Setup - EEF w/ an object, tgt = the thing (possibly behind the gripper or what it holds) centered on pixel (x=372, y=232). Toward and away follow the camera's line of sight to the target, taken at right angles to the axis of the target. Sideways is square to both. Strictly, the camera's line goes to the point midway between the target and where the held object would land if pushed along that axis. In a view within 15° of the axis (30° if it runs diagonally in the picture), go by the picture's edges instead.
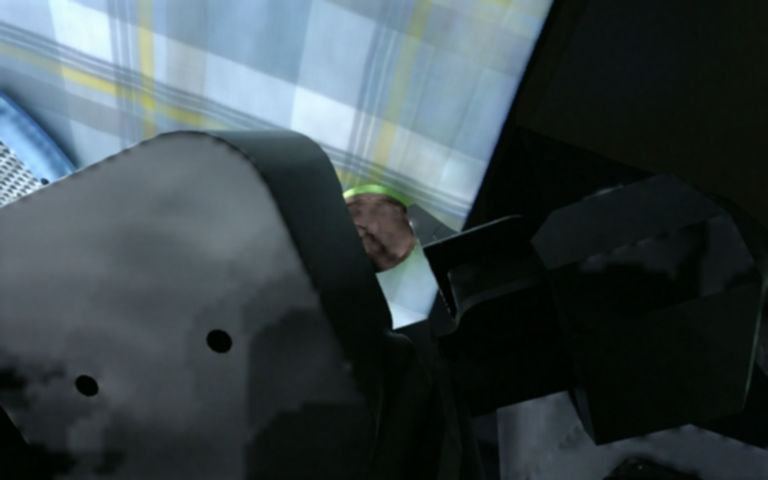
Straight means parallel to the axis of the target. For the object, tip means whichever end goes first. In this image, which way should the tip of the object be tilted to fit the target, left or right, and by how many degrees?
Right, 11 degrees
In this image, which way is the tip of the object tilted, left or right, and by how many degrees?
Left, 11 degrees
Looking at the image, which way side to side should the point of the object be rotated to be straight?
Right
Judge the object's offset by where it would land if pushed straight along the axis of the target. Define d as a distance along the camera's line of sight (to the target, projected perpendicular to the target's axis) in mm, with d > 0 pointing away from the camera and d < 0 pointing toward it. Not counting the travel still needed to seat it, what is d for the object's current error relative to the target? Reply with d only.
-4
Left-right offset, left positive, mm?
2 mm
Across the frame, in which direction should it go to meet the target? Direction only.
right
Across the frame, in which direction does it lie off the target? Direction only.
left
